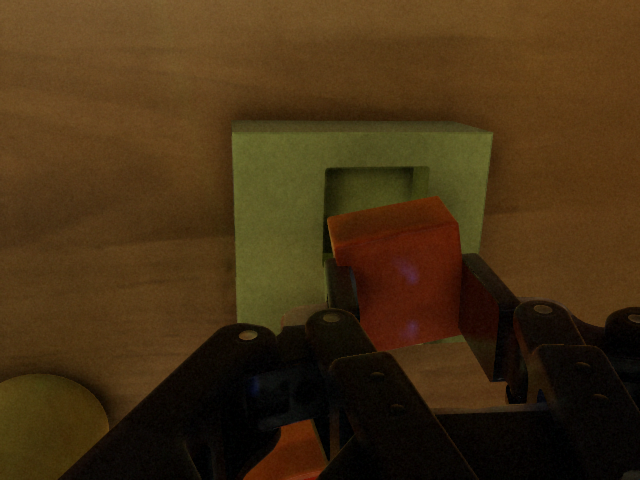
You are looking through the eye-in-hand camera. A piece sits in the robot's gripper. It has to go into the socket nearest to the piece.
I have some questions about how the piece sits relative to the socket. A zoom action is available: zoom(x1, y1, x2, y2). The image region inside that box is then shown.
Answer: zoom(280, 110, 530, 360)
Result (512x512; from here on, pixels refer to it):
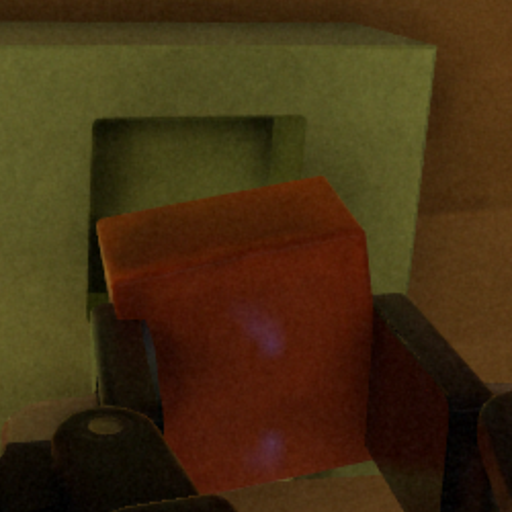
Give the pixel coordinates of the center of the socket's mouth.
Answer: (195, 222)
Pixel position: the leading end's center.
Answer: (225, 299)
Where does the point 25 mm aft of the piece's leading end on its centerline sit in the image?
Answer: (252, 364)
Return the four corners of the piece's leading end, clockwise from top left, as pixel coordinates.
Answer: (93, 217), (324, 172), (348, 376), (131, 417)
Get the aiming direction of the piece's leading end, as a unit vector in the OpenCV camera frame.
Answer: [-0.04, -0.35, 0.94]
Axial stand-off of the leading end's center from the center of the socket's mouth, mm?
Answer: 17 mm
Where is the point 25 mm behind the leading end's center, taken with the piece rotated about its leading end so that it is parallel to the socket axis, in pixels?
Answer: (273, 357)
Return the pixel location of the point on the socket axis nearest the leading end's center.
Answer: (221, 249)
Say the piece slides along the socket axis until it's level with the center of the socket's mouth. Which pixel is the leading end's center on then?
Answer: (198, 268)
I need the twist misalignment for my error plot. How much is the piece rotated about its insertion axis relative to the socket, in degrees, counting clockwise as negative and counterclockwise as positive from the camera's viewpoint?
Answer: 12°
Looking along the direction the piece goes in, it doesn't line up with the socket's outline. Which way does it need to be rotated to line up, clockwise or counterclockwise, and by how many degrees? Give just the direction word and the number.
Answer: clockwise 12
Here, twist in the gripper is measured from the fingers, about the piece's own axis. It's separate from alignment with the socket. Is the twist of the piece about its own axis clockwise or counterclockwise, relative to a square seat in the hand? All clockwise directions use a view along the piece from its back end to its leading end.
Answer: Counterclockwise
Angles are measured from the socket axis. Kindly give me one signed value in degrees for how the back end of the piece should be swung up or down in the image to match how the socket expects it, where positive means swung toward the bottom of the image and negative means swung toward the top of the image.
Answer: -2°
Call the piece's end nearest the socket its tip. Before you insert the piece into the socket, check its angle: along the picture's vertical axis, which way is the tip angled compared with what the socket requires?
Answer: Up
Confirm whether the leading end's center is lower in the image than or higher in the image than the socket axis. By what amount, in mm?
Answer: Lower, 9 mm
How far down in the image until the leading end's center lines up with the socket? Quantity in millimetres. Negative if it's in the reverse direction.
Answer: -9
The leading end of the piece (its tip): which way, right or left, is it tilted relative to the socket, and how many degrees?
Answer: Right, 7°
